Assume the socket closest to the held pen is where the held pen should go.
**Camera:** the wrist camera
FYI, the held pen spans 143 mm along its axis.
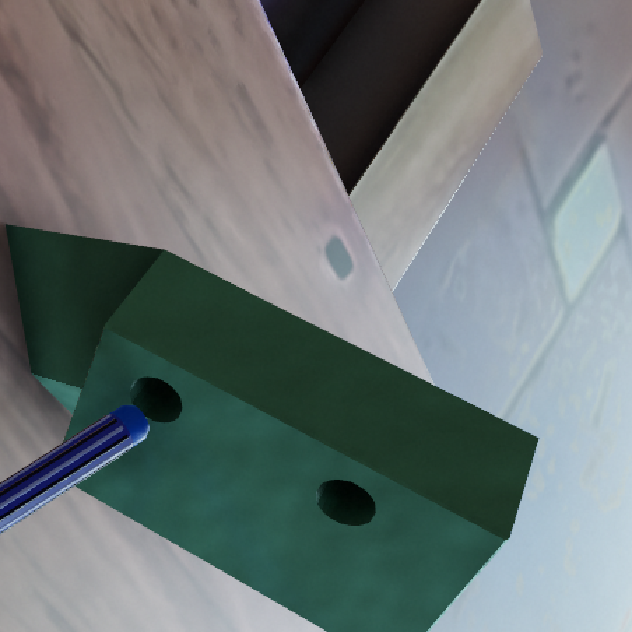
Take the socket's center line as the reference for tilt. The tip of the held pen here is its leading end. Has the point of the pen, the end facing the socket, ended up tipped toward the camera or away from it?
Toward the camera
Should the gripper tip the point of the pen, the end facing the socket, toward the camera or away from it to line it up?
Away from it
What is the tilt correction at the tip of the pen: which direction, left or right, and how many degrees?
Left, 21°
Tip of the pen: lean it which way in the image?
Left
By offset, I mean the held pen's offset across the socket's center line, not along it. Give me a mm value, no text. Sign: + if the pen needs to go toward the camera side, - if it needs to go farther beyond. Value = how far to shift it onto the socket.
2
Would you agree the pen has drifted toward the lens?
No
